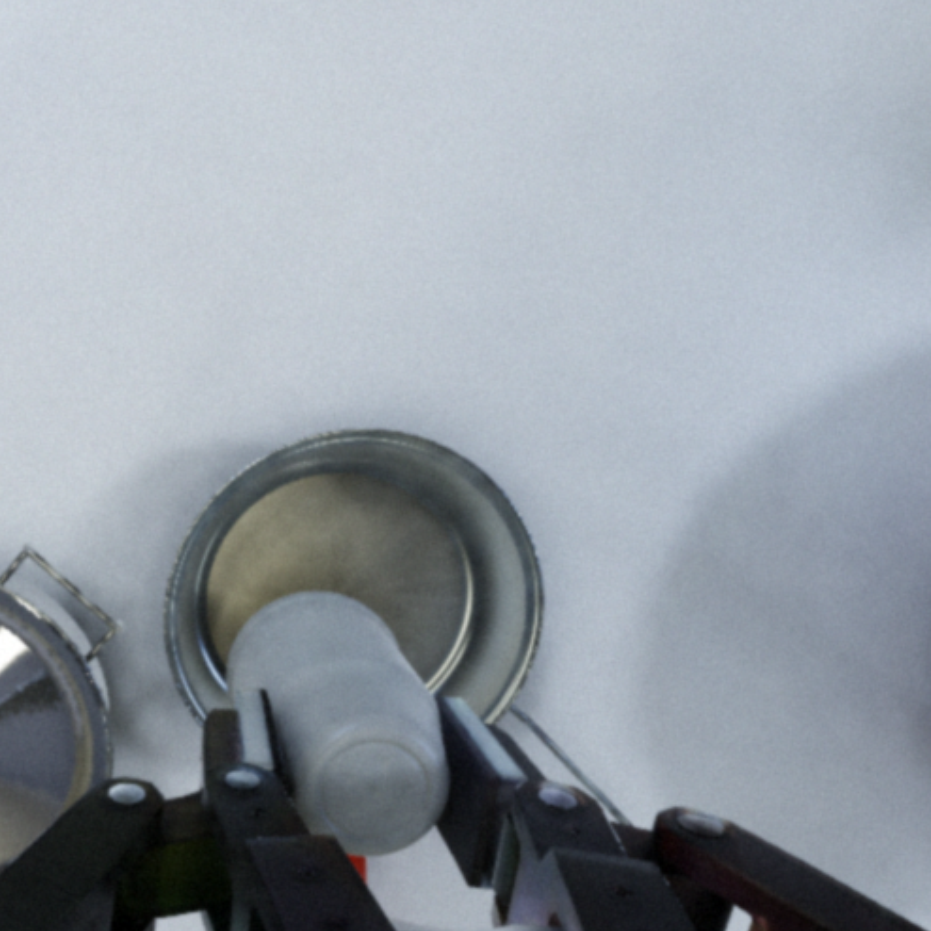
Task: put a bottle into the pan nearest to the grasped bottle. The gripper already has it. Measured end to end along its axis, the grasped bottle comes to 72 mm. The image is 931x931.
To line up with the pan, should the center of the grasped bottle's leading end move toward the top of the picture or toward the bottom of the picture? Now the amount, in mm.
14 mm up
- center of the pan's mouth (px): (350, 622)
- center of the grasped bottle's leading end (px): (311, 674)
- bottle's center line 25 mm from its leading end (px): (327, 705)
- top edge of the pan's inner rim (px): (363, 438)
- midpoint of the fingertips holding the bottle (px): (339, 731)
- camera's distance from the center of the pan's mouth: 21.1 cm
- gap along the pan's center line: 2 mm
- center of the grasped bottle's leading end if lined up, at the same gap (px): (352, 624)
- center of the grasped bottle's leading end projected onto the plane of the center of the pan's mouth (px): (310, 671)
